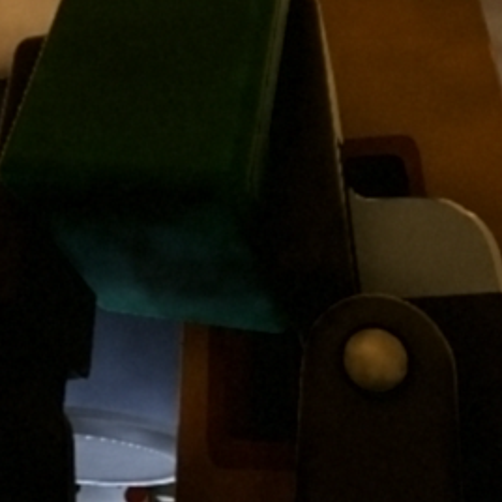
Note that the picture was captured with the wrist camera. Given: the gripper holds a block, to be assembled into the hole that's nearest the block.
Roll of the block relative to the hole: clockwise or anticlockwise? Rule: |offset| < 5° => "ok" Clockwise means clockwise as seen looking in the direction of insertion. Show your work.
Across its leading end, its midline runs from (131, 181) to (308, 195)
Matched to the hole, that would run from (129, 193) to (309, 182)
So it's rolled about 9° clockwise
Answer: Clockwise

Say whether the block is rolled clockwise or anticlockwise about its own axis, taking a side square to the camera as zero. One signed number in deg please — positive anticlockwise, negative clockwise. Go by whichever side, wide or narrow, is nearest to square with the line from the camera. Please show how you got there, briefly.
Across its leading end, its midline runs from (131, 181) to (308, 195)
Square to the camera, that would run from (132, 221) to (301, 154)
So it's rolled about 29° clockwise
Answer: -29

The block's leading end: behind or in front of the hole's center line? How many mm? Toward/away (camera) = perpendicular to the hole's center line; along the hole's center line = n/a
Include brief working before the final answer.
Leading end at (216, 188), hole at (320, 285)
Gap along the axis ≈ 13.0 mm
Pushed straight in, it lands at (234, 229)
Its miss has a component of 81.3 px away from the viewer
Scale that way ≈ 6.48 px/mm
Offset = 81.3 / 6.48 = 12.5 mm
Answer: 12.5 mm behind

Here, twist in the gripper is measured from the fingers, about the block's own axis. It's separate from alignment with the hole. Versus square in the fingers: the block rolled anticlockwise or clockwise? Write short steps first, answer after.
Across its leading end, its midline runs from (131, 181) to (308, 195)
Square in the fingers, that would run from (129, 196) to (308, 179)
So it's rolled about 11° clockwise
Answer: Clockwise

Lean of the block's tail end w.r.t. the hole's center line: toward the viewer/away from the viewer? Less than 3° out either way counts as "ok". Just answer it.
ok

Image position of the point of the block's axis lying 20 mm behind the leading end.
(184, 107)

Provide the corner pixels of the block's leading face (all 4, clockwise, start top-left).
(159, 73), (322, 78), (292, 339), (97, 312)

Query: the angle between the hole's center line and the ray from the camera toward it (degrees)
23

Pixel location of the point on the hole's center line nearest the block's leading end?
(308, 245)
